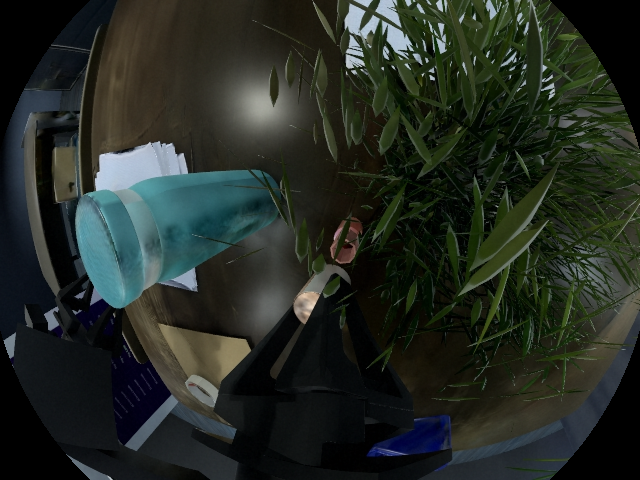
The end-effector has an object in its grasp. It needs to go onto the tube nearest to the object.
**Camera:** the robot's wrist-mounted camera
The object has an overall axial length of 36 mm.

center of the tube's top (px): [343, 251]
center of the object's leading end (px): [332, 281]
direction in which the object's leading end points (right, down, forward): [0.32, -0.31, 0.89]
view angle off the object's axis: 33 deg
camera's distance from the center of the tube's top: 17.7 cm
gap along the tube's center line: 29.9 mm
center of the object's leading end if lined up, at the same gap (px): [337, 266]
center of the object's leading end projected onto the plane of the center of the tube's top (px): [338, 264]
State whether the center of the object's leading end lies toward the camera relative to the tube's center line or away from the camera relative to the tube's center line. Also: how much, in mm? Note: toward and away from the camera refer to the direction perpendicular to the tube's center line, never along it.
away, 11.6 mm
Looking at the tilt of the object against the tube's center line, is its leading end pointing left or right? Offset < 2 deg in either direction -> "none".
right
